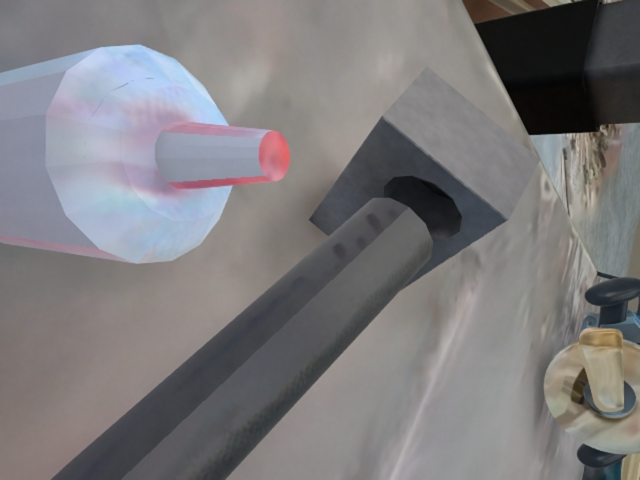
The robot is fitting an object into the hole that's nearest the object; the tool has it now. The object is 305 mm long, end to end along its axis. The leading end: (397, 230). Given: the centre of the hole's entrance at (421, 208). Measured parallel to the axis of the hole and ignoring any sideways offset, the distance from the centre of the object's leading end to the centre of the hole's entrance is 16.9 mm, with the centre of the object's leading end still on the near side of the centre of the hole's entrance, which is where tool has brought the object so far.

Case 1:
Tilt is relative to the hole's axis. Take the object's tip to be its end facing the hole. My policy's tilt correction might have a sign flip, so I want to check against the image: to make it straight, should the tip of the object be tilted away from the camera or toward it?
The tip should be tilted toward the camera.
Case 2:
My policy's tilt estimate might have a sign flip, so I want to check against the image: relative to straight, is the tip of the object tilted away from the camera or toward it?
The tip is tilted away from the camera.
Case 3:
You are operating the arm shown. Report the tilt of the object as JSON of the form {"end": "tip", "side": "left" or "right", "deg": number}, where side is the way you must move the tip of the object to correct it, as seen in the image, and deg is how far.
{"end": "tip", "side": "left", "deg": 7.4}
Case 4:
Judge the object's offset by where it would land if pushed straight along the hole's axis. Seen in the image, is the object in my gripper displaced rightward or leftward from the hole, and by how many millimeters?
Leftward, 3.2 mm
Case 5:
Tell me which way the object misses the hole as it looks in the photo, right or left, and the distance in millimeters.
Left, 3.2 millimeters
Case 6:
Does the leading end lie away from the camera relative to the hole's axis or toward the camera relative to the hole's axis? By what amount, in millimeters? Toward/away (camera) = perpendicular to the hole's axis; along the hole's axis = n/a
Away, 2.9 mm
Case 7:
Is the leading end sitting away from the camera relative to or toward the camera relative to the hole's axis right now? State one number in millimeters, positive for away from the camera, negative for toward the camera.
2.9
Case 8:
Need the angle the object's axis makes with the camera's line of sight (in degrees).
49.4 degrees
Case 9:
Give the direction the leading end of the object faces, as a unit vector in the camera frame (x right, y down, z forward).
[0.63, -0.55, 0.55]
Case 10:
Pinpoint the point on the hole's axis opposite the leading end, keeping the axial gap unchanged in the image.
(405, 231)
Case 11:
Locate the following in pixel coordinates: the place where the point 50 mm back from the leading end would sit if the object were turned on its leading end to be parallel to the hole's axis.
(340, 311)
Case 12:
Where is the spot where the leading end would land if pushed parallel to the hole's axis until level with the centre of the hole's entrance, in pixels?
(413, 208)
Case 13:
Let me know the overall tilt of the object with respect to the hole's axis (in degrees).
8.1 degrees
